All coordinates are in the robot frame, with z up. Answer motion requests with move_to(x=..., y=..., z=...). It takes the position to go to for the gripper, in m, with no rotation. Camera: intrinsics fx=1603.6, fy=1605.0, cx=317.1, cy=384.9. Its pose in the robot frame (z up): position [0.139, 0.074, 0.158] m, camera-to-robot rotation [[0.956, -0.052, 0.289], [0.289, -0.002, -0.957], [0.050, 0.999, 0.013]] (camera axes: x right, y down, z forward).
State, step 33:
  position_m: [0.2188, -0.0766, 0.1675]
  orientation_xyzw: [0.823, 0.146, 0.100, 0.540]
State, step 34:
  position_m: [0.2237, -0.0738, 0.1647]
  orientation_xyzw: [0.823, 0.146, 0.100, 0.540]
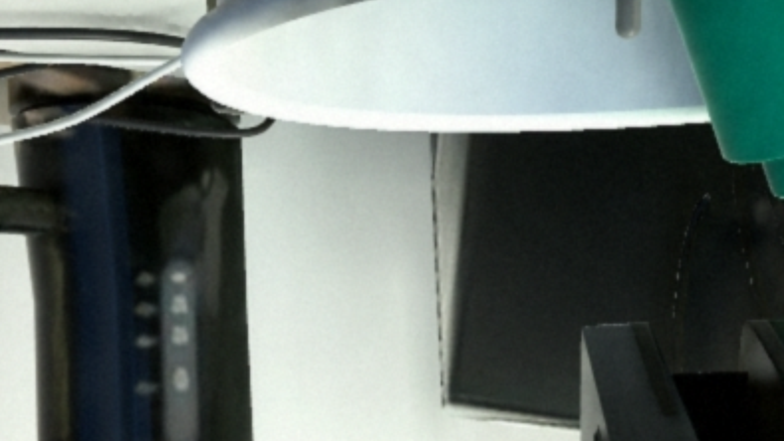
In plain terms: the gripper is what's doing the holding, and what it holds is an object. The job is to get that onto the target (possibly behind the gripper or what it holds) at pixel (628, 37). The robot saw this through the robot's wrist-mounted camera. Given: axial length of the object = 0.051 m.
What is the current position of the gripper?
[0.2237, -0.0738, 0.1647]
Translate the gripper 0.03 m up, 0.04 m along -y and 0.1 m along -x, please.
move_to(x=0.1237, y=-0.1138, z=0.1947)
